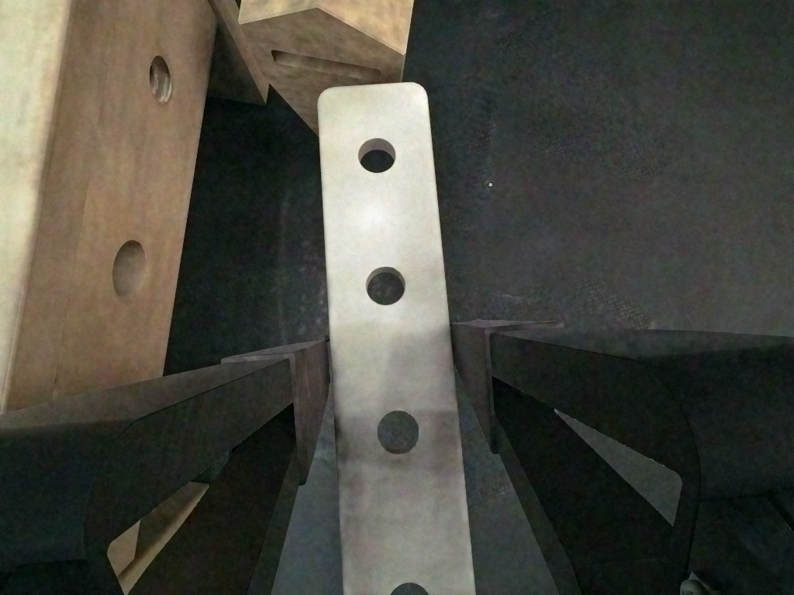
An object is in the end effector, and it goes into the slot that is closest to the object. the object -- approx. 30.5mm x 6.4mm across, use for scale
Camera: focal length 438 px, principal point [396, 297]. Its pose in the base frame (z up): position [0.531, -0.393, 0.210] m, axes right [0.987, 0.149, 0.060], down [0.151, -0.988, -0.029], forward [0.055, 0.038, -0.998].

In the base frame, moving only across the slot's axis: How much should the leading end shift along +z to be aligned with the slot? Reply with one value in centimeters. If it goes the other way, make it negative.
-0.31
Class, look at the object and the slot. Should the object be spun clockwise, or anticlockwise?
clockwise
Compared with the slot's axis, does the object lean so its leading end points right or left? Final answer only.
Left
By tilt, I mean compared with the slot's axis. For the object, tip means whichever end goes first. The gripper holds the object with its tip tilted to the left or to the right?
The tip is tilted to the left.
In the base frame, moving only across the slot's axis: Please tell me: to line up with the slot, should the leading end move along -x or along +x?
-x
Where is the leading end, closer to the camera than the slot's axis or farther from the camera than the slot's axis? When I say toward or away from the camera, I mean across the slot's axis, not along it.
Closer
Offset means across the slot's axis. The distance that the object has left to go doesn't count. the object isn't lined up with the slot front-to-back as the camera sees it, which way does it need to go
back, away from the camera
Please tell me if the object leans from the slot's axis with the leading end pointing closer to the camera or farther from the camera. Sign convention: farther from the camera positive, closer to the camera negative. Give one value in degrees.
10
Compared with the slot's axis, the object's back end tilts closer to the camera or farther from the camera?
Closer
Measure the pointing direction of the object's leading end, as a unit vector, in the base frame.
[-0.22, 0.97, -0.15]
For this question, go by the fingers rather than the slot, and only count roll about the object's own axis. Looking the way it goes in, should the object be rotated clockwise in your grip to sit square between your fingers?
No
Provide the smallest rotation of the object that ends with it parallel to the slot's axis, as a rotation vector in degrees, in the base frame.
[9, 0, -12]
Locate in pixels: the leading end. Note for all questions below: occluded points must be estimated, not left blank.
[372, 89]
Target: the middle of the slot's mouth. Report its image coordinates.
[327, 66]
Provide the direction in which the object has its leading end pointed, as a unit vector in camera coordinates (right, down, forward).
[-0.08, -0.98, 0.17]
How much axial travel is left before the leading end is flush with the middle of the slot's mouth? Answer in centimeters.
0.59 cm
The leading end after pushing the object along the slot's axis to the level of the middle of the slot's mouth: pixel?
[375, 69]
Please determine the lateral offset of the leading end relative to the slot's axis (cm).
1.44
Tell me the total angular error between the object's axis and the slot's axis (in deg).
15
